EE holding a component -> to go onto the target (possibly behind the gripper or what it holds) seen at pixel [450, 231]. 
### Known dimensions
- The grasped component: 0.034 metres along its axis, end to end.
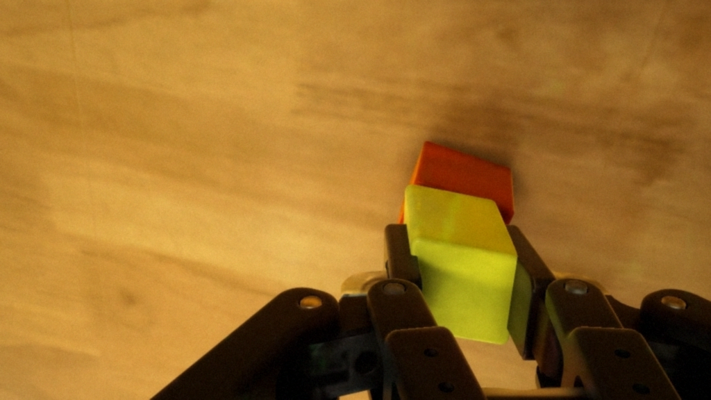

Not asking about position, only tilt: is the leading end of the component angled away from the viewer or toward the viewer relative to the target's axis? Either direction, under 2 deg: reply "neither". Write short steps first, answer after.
Leading end at [447, 231]
30 mm back along its center line: [461, 286]
If it were straight, that would be at [440, 289]
The difference has a component of 4.6 px toward the viewer
At about 3.01 px/mm, that's 4.6 / 3.01 = 1.5 mm
Its tail end leans asin(1.5 / 30) = 3° that way, so its leading end points away from the viewer
Answer: Away
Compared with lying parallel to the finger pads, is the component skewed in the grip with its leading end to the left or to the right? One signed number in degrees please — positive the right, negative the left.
2
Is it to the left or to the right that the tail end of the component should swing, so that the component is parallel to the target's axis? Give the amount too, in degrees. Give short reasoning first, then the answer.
Leading end at [447, 231]
30 mm back along its center line: [461, 286]
If it were straight, that would be at [440, 289]
The difference has a component of 19.8 px to the right
At about 3.78 px/mm, that's 19.8 / 3.78 = 5.2 mm
Its tail end leans asin(5.2 / 30) = 10° that way, so its leading end points to the left
Answer: 10 deg left
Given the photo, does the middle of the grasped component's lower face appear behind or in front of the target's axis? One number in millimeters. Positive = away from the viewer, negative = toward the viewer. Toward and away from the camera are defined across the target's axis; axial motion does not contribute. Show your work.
Leading end at [447, 231], target at [450, 231]
Gap along the axis ≈ 5.0 mm
Pushed straight on, it lands at [448, 223]
Its miss has a component of 7.2 px toward the viewer
Scale that way ≈ 2.66 px/mm
Offset = 7.2 / 2.66 = 2.7 mm
Answer: -2.7
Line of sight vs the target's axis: 31 deg
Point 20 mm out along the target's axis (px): [446, 266]
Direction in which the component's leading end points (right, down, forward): [0.02, -0.44, 0.90]
